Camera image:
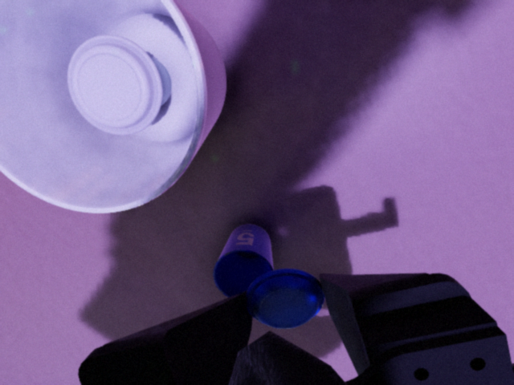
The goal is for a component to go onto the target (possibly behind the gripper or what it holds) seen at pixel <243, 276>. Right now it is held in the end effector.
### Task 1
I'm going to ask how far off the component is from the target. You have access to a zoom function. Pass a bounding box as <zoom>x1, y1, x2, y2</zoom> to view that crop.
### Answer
<zoom>170, 135, 420, 385</zoom>
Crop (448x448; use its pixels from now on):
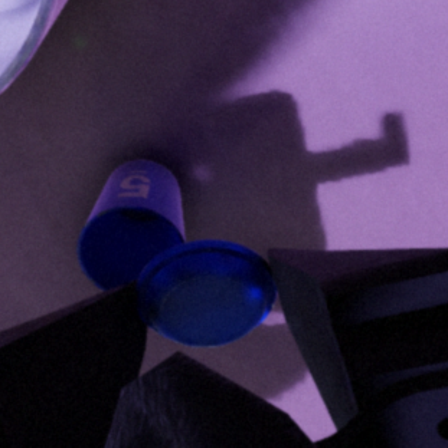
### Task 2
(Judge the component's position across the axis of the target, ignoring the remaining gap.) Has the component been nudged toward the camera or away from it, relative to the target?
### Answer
Away from it
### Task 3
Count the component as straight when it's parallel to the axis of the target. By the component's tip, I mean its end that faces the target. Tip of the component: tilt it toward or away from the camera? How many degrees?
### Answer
Away, 8.4°
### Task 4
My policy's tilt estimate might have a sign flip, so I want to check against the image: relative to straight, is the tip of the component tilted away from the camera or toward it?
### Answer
The tip is tilted toward the camera.
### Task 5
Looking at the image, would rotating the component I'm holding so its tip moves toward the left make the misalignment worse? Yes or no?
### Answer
Yes
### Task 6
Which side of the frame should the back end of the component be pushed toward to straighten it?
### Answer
Left
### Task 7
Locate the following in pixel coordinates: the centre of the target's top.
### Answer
[131, 254]
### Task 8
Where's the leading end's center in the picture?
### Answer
[205, 290]
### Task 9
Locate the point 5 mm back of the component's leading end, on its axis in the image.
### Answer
[207, 304]
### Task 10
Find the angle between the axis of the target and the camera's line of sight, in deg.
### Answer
35.5°
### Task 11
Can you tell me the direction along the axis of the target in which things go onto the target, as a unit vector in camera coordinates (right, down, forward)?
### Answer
[0.07, -0.36, 0.93]
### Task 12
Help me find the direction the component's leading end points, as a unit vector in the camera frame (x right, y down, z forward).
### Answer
[-0.03, -0.49, 0.87]
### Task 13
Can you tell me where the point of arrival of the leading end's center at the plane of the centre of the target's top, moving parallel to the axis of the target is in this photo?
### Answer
[205, 276]
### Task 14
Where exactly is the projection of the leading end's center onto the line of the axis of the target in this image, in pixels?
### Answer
[129, 267]
